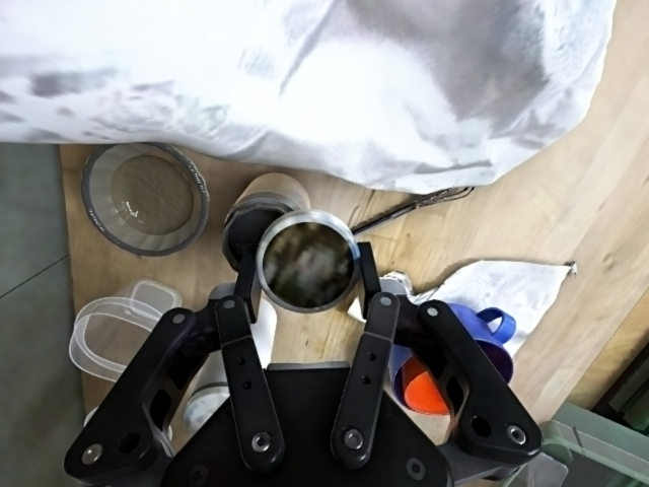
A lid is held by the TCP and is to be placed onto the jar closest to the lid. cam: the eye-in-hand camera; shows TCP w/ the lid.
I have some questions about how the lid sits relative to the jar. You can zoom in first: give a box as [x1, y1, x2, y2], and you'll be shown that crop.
[200, 110, 470, 380]
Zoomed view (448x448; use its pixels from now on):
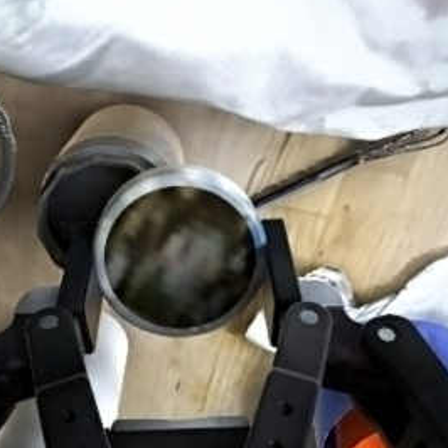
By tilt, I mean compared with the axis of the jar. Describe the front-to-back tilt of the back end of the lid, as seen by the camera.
Leaning toward the camera
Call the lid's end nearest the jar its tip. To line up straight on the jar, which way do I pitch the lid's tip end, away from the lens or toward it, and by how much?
Toward the lens, 6°
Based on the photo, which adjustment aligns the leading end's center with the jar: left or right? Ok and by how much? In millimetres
25.3 mm left
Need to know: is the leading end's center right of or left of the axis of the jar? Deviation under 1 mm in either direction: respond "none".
right
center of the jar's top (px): (107, 226)
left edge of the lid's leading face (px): (95, 235)
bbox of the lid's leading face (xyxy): [96, 164, 262, 320]
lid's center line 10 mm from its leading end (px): (181, 258)
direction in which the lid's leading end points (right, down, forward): [-0.07, -0.32, 0.95]
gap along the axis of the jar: 15.3 mm
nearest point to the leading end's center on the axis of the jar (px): (101, 246)
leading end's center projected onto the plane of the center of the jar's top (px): (180, 226)
